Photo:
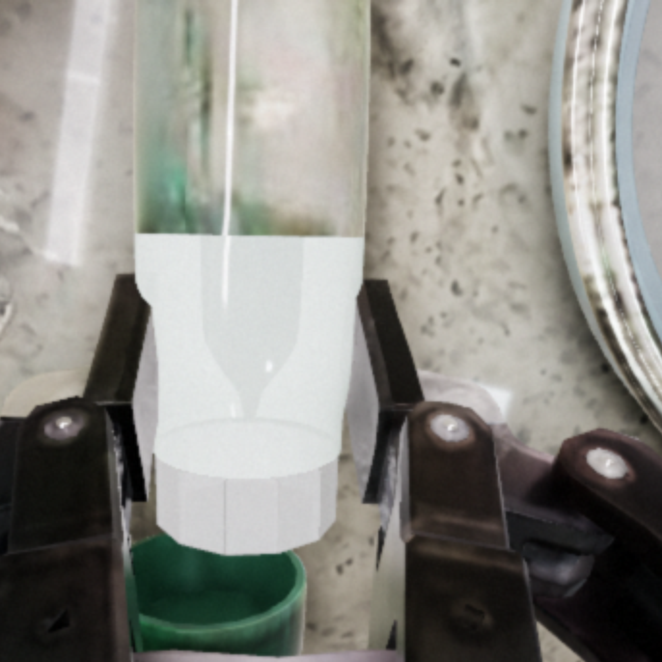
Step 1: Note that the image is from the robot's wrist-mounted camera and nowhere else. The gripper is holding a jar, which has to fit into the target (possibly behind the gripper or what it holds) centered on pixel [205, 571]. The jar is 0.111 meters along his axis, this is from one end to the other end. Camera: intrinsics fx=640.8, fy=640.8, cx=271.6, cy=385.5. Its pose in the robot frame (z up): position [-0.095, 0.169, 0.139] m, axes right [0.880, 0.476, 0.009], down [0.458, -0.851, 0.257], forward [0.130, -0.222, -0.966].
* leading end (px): [246, 512]
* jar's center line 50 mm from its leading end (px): [247, 263]
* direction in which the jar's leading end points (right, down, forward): [-0.01, 0.97, 0.24]
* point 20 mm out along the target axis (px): [205, 480]
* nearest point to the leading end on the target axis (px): [205, 515]
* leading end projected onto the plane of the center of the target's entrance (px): [245, 567]
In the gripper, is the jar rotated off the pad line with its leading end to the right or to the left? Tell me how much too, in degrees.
0 deg
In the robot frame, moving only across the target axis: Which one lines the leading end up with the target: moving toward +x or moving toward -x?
-x
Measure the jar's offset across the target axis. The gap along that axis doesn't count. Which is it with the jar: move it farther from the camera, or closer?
Move it closer to the camera, 1.6 mm.
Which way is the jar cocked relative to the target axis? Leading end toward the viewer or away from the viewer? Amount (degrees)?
away, 1 deg
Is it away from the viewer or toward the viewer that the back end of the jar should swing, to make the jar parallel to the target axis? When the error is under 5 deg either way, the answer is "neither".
neither
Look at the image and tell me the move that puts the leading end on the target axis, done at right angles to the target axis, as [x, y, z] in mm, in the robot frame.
[-7.3, -3.7, 2.1]
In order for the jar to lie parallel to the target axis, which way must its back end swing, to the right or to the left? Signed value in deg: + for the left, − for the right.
0
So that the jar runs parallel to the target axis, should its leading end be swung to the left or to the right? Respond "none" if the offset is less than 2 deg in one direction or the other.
none
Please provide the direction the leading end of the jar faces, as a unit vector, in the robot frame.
[0.46, -0.89, 0.02]
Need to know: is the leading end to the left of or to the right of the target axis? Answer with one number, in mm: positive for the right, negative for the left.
+8.3
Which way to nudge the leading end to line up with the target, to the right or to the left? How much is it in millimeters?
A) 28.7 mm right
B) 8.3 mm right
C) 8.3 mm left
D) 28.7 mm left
C
